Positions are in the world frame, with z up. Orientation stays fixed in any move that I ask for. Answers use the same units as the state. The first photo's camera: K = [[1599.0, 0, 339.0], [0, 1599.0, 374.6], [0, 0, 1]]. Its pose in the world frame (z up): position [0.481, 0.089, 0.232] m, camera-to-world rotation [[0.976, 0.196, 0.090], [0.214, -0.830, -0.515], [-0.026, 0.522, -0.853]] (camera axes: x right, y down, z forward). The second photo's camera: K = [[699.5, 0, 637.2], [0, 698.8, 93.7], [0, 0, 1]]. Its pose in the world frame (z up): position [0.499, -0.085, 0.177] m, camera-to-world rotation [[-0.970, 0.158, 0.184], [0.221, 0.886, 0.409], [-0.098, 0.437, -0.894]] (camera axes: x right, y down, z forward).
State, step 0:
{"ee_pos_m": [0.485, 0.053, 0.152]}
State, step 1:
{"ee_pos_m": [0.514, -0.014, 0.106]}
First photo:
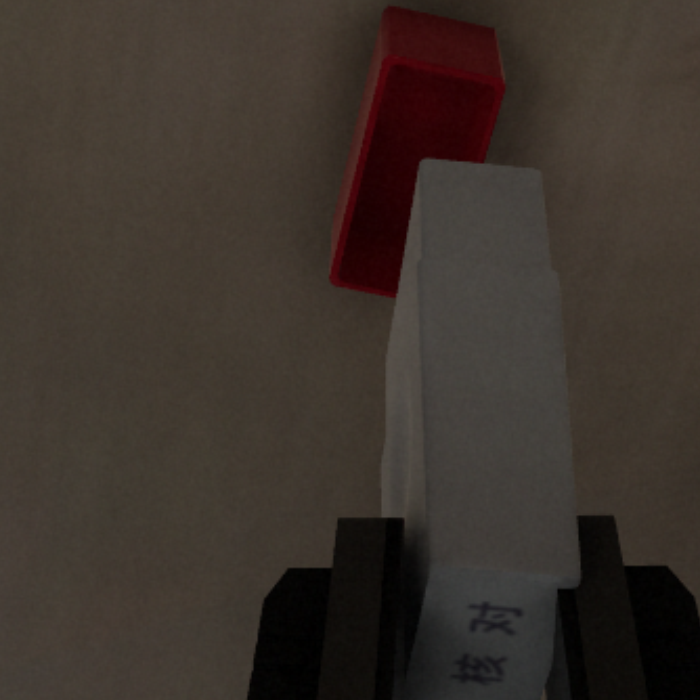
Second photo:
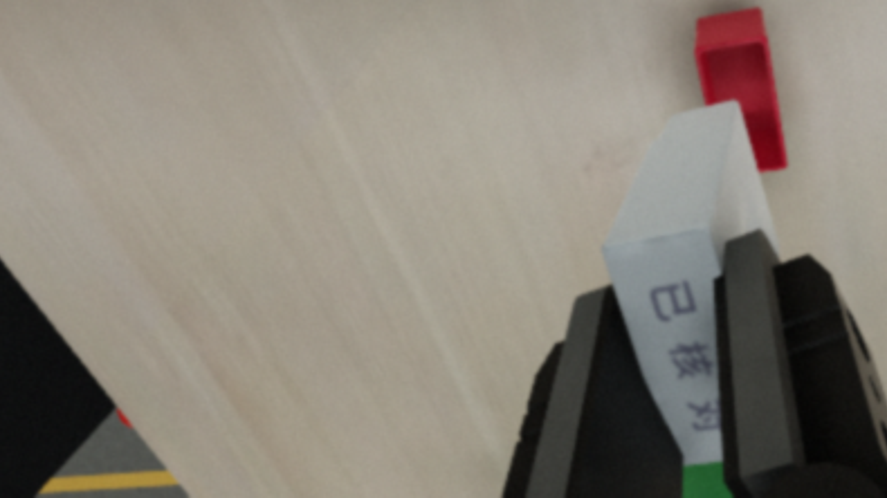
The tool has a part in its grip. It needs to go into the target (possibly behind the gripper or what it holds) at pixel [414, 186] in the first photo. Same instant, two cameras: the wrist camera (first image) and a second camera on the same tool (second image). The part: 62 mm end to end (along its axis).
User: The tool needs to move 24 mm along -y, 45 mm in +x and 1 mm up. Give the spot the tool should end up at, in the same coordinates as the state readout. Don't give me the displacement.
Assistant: [0.559, -0.038, 0.107]

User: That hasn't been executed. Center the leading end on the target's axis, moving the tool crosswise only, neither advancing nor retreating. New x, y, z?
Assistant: [0.509, -0.016, 0.106]

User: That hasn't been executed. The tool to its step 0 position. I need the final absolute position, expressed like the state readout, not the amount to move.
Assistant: [0.485, 0.053, 0.152]
